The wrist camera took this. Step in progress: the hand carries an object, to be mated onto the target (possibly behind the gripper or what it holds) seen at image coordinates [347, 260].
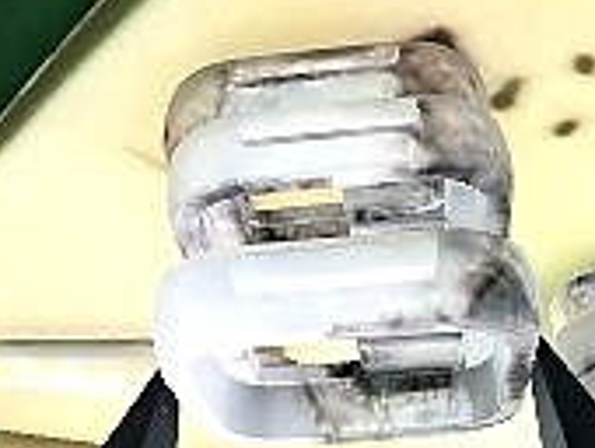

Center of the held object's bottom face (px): [350, 317]
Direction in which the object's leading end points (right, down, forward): [-0.04, -0.90, 0.42]
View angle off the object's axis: 63 degrees
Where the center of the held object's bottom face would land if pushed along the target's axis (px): [347, 257]

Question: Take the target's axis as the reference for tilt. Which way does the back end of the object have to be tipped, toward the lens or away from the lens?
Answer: Toward the lens

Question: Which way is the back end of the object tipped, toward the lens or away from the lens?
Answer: Away from the lens
